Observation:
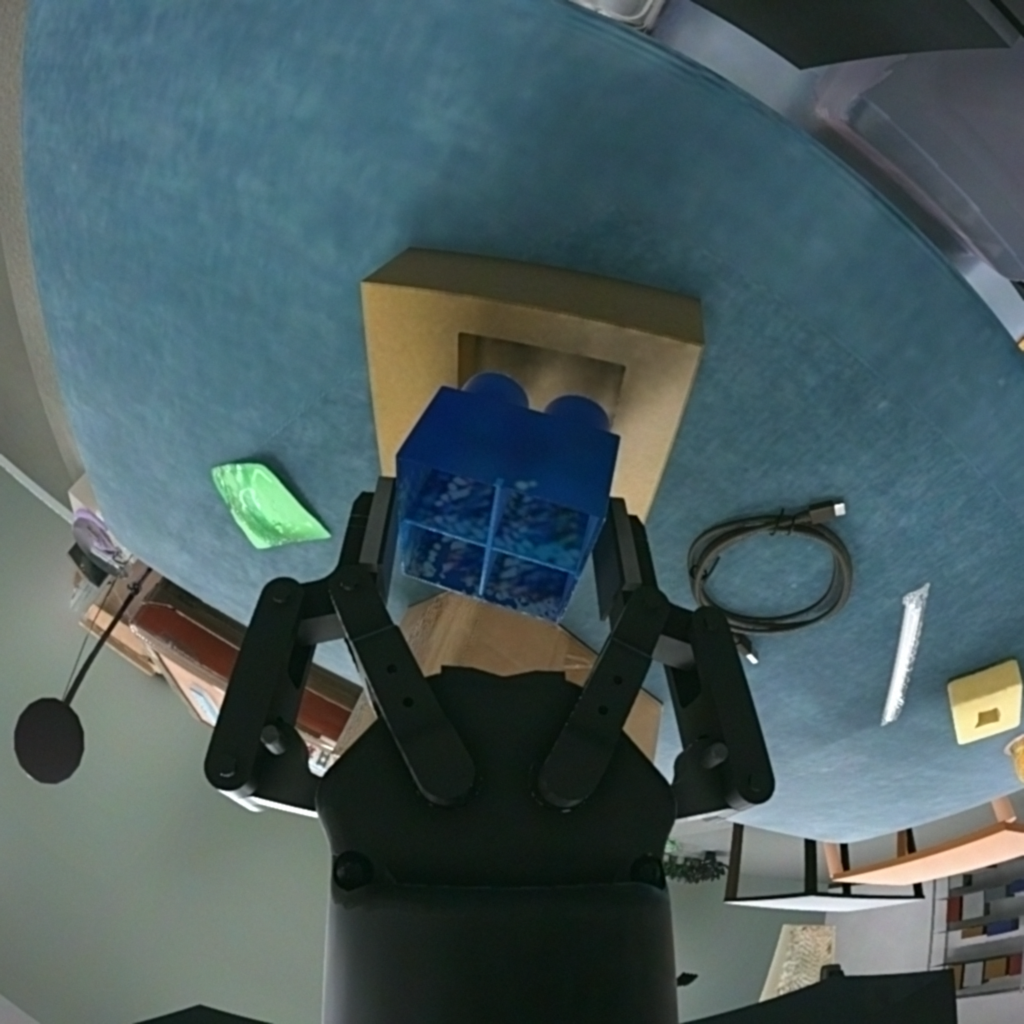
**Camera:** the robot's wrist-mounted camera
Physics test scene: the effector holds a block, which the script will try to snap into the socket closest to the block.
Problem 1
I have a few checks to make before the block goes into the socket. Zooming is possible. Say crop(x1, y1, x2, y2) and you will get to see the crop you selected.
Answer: crop(420, 260, 740, 580)
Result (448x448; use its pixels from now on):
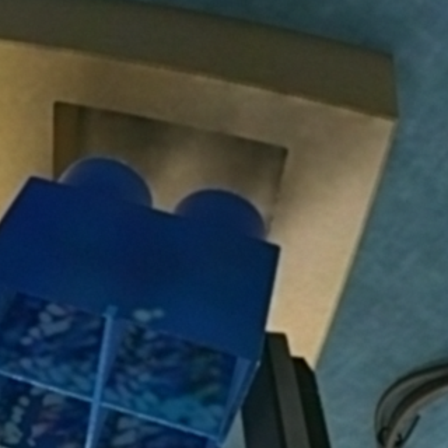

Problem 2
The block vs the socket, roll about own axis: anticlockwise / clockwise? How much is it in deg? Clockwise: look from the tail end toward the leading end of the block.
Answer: 4° clockwise

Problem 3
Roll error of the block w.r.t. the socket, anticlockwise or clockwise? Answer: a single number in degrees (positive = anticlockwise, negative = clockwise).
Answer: -4

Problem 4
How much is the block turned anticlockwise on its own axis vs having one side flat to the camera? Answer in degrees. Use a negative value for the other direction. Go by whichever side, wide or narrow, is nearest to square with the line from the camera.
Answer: +7

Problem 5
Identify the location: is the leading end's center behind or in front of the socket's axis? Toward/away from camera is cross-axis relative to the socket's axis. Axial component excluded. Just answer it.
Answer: behind

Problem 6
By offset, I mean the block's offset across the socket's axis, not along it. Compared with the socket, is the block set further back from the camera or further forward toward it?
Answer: Further back

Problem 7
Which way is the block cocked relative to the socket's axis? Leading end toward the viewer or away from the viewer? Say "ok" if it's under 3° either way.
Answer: ok

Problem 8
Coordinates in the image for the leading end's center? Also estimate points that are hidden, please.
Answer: (154, 251)

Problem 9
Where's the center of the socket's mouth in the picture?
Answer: (157, 219)

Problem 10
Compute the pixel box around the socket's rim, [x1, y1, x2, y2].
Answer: [52, 100, 289, 325]

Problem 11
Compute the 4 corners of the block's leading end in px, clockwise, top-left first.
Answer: (68, 143), (277, 201), (227, 345), (54, 294)

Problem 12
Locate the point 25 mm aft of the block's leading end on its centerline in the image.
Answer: (131, 309)

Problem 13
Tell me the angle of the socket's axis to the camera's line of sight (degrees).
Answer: 37

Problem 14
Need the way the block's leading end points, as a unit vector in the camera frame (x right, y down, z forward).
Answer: [0.27, -0.71, 0.65]

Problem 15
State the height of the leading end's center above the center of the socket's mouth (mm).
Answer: 12.7

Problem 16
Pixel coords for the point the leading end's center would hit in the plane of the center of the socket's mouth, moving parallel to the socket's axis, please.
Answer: (165, 226)

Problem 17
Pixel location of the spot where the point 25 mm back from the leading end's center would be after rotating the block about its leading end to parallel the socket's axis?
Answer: (131, 307)
